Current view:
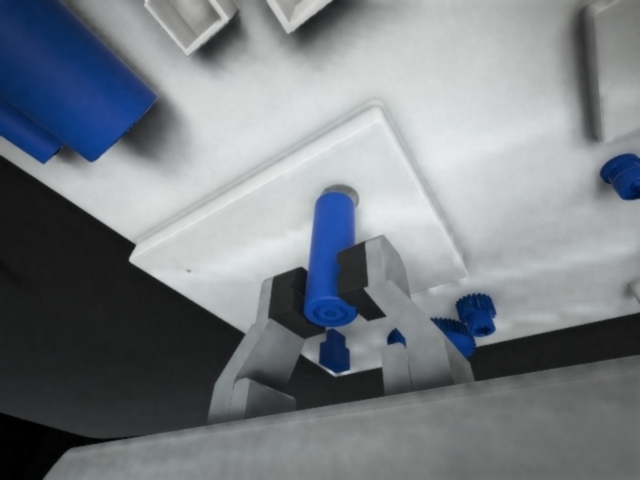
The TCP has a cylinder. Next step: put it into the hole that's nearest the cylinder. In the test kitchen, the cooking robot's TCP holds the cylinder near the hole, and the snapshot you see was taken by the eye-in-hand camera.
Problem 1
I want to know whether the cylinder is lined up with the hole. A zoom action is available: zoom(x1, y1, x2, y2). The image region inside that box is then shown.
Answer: zoom(210, 70, 470, 330)
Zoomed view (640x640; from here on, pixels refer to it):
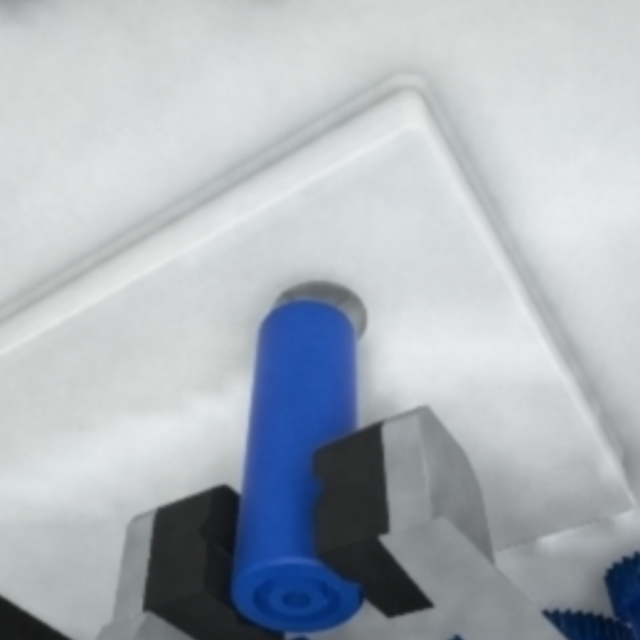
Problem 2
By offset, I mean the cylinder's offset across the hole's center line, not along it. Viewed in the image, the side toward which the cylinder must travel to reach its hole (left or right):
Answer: Right
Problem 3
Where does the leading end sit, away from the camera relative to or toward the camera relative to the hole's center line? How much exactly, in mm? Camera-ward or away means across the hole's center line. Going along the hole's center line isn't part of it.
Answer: toward, 4.1 mm
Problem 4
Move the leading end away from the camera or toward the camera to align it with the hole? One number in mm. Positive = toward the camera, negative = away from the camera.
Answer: -4.1
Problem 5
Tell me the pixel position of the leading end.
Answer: (306, 338)
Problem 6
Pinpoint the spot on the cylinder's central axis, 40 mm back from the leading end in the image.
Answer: (299, 538)
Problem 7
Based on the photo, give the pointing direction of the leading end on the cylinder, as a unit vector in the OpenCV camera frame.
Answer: [0.06, -0.71, 0.70]
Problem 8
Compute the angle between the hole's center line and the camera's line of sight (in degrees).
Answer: 40 degrees
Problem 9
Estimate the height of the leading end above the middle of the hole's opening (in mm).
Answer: 9.3 mm
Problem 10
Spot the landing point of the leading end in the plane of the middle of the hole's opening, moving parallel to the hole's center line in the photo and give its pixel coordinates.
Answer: (307, 302)
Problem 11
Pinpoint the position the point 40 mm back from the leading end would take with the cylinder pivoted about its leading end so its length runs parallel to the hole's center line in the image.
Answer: (303, 543)
